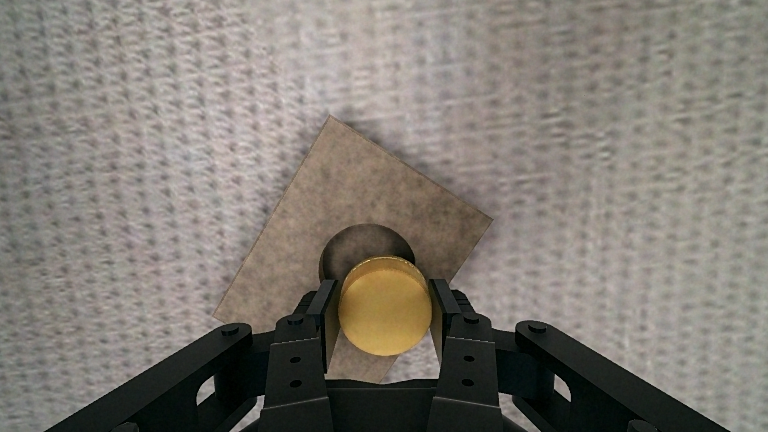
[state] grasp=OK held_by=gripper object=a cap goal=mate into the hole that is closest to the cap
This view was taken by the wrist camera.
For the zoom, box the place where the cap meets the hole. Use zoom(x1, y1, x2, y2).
zoom(300, 200, 530, 430)
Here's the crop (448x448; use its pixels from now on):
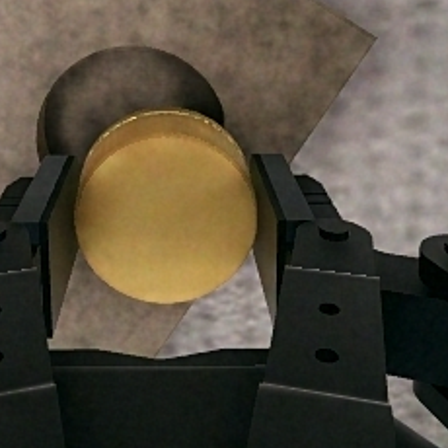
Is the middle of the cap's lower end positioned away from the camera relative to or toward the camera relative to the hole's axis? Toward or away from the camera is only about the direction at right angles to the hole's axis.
away
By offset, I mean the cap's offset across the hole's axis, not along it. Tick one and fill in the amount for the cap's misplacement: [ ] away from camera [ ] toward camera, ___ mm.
Away from camera, 10 mm
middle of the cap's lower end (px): (165, 187)
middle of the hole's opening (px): (132, 139)
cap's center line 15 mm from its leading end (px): (166, 216)
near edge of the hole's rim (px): (135, 45)
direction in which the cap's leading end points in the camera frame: [-0.01, -0.19, 0.98]
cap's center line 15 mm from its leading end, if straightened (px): (165, 215)
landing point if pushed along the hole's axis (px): (165, 183)
